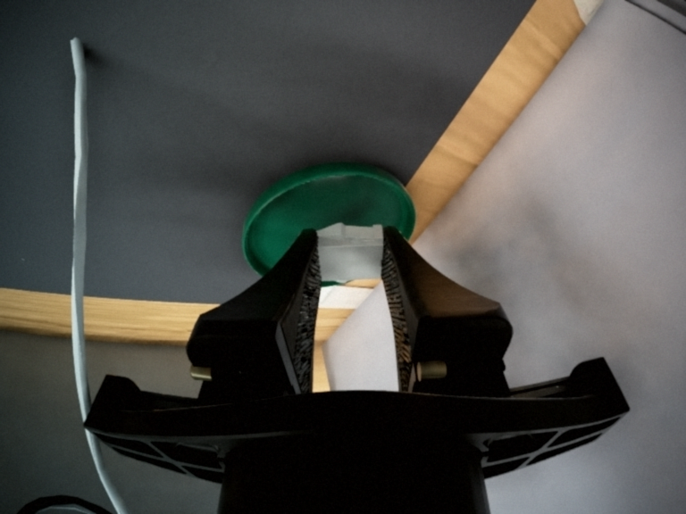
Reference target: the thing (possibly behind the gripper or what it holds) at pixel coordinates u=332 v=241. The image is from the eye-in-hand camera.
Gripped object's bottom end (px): (349, 247)
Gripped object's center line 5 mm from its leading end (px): (349, 256)
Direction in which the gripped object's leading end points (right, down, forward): [-0.01, -0.76, 0.64]
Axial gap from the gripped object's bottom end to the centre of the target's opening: 17 mm
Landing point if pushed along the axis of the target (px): (340, 218)
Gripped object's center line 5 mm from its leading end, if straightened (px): (352, 256)
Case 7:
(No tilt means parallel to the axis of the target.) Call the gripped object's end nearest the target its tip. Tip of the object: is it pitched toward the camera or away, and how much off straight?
Away, 7.5°
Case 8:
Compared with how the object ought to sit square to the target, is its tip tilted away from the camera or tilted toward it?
Away from the camera
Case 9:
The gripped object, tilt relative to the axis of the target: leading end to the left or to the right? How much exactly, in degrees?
Right, 11.3°
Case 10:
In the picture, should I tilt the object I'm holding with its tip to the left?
Yes
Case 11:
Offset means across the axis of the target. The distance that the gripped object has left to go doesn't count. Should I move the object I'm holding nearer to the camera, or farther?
I should move it farther.
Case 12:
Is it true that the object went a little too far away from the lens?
No
